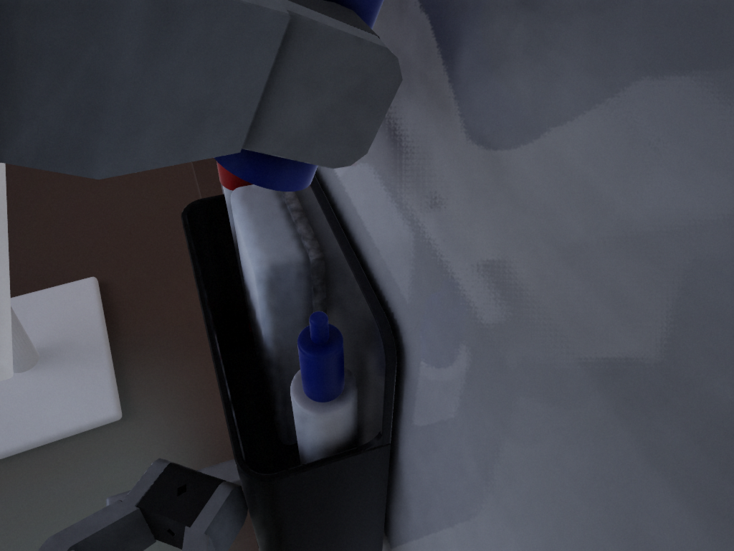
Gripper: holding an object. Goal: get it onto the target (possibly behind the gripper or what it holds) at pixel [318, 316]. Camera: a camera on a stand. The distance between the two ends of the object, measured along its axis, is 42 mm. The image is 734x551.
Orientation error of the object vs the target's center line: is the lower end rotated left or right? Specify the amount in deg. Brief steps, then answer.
Lower end at [261, 160]
10 mm back along its center line: [280, 109]
If it were straight, that would be at [255, 108]
The difference has a component of 24.6 px right
At about 6.07 px/mm, that's 24.6 / 6.07 = 4.1 mm
Its upper end leans asin(4.1 / 10) = 24° that way, so its lower end points left
=> left, 24°
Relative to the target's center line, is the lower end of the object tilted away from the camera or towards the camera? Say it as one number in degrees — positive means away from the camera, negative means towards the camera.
-6
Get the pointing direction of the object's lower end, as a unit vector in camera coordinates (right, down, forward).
[-0.40, 0.75, 0.53]
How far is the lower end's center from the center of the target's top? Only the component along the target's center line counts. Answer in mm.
43.1 mm
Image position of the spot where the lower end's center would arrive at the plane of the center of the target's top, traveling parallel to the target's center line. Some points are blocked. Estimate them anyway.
[281, 320]
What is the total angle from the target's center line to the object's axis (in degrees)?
25°
